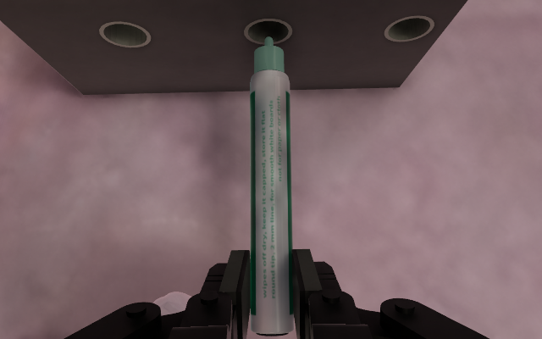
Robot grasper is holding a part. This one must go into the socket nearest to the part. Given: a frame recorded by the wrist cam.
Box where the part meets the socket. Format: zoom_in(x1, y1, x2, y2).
zoom_in(200, 0, 360, 160)
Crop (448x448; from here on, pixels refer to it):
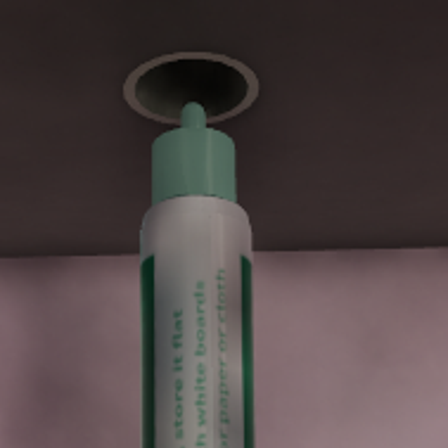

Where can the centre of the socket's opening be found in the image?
(191, 90)

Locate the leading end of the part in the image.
(193, 104)

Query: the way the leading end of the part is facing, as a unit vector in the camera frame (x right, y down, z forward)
[-0.01, -0.98, 0.22]

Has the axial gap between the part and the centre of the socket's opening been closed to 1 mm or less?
Yes

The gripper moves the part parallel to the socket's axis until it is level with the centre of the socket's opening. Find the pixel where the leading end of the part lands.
(192, 101)

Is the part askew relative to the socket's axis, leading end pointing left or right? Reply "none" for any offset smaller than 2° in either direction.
none

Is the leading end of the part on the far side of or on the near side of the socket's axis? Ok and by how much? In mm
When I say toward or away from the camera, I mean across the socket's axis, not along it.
3.1 mm to the far side

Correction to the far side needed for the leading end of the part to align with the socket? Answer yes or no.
No

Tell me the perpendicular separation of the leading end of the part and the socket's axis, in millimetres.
3.1
